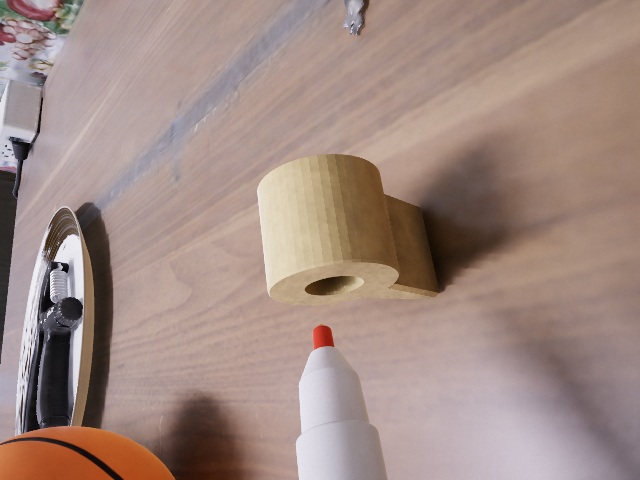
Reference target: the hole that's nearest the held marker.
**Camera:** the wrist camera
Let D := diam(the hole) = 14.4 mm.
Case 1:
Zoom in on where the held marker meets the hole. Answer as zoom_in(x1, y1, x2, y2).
zoom_in(160, 150, 490, 480)
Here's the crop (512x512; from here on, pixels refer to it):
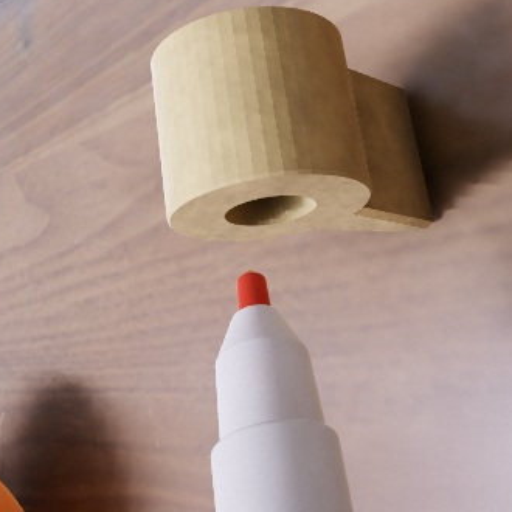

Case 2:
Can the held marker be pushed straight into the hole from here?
No. Swing the held marker's tail end 20° away from the camera, pivoting on its leading end. Shift the held marker 4.4 mm right and 3.7 mm away from the camera. Then guide it straight in.
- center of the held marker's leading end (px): (249, 269)
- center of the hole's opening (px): (270, 211)
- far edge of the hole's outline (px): (271, 224)
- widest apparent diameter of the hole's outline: 92 px
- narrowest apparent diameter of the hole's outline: 28 px
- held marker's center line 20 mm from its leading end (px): (267, 395)
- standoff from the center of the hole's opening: 9.6 mm
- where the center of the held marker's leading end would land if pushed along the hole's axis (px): (240, 208)
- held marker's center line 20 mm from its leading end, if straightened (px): (268, 409)
